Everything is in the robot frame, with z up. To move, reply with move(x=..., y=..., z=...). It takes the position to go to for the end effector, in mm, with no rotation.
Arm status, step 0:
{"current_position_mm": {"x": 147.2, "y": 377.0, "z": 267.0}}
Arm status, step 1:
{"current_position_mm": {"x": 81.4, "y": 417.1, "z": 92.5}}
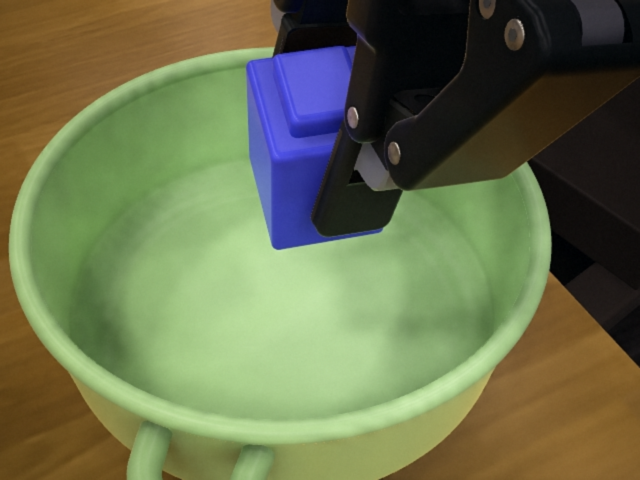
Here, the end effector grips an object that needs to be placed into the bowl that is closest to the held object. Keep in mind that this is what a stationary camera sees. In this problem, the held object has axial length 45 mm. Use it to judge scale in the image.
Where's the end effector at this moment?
{"x": 81.4, "y": 417.1, "z": 92.5}

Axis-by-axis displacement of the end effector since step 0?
{"x": -65.8, "y": 40.1, "z": -174.5}
